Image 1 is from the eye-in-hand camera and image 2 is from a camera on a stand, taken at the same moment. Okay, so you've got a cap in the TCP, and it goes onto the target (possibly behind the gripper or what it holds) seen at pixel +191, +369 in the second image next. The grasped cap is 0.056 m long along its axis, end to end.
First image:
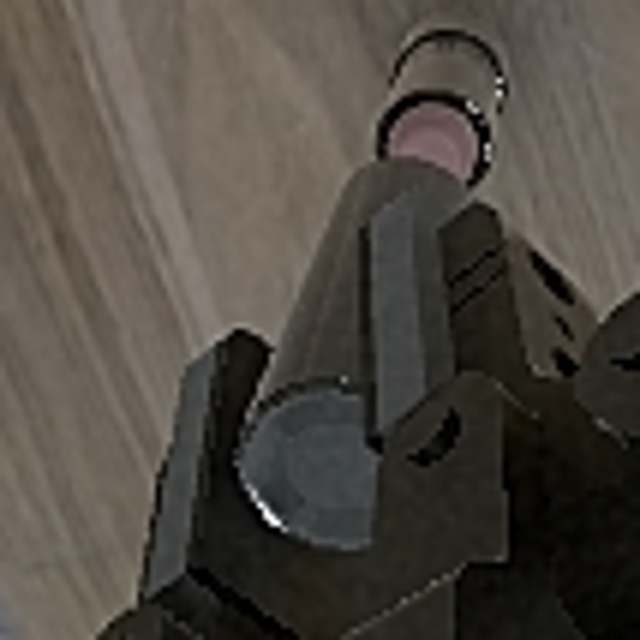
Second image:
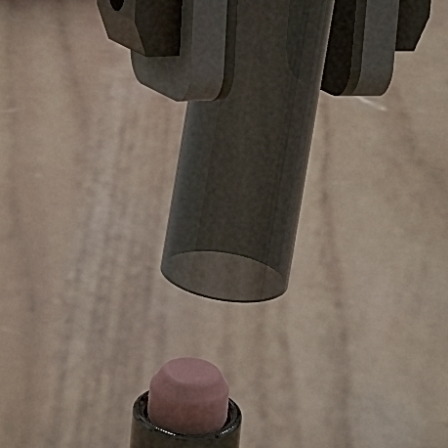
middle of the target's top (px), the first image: [430, 159]
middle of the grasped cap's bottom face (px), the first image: [406, 228]
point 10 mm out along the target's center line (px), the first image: [425, 179]
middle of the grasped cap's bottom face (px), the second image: [224, 276]
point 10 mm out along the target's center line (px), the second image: [196, 307]
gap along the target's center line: 13.1 mm
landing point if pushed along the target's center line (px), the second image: [216, 356]
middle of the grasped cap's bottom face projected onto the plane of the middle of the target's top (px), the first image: [414, 199]
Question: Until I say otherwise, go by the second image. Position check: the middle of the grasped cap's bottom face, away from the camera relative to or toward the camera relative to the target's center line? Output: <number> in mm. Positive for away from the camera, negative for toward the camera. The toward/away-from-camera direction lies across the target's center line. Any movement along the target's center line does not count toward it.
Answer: 4.5
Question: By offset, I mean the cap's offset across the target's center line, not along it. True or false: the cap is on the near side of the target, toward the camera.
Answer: False
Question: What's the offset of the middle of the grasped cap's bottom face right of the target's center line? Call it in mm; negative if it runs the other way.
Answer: 3.5
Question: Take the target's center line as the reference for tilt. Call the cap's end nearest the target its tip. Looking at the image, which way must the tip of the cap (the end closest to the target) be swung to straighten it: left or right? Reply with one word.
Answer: right
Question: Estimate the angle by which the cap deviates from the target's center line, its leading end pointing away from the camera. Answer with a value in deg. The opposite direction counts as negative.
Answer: -5
